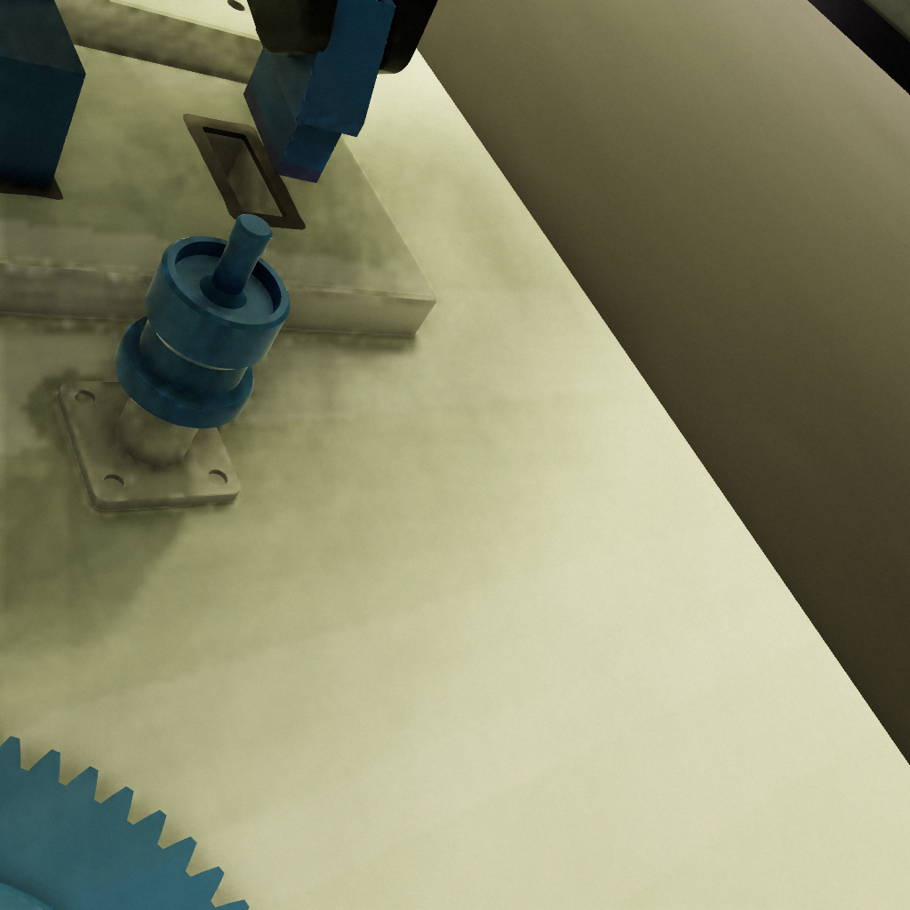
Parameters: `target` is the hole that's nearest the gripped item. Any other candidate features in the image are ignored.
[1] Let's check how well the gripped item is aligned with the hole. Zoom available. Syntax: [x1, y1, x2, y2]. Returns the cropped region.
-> [90, 0, 450, 360]
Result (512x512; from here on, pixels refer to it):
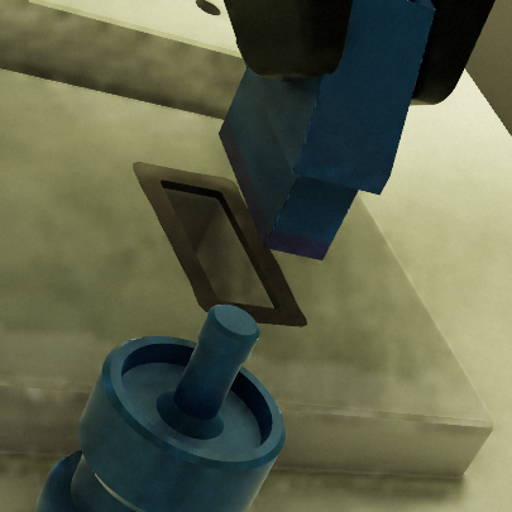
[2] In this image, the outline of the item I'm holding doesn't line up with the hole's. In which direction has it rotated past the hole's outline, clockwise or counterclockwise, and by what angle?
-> Clockwise, 5°.
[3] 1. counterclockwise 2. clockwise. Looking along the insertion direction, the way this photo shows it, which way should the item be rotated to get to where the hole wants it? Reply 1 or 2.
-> 1
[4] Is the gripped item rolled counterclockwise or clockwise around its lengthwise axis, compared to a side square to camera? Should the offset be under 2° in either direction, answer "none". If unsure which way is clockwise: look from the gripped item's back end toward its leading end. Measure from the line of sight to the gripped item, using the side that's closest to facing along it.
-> Counterclockwise
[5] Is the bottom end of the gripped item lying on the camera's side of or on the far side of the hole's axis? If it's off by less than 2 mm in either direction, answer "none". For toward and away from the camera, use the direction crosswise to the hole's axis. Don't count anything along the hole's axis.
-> none
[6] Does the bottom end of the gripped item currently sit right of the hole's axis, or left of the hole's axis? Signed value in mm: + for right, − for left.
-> 2.5
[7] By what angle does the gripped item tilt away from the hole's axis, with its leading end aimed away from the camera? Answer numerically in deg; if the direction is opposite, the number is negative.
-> 1
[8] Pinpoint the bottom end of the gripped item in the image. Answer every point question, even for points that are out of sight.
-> (269, 195)
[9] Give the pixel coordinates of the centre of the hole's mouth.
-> (219, 243)
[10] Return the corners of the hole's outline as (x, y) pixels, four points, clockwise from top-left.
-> (157, 178), (221, 191), (283, 309), (217, 300)
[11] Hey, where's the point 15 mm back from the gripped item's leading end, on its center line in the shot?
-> (329, 69)
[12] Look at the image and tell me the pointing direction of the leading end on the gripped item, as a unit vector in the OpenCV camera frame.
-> [-0.49, 0.62, 0.62]
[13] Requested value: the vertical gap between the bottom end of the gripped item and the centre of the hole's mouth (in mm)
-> 7.2
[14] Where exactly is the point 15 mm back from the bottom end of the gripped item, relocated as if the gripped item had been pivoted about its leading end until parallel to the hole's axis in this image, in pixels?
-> (329, 68)
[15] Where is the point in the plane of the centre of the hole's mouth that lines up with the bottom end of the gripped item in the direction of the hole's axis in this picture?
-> (243, 251)
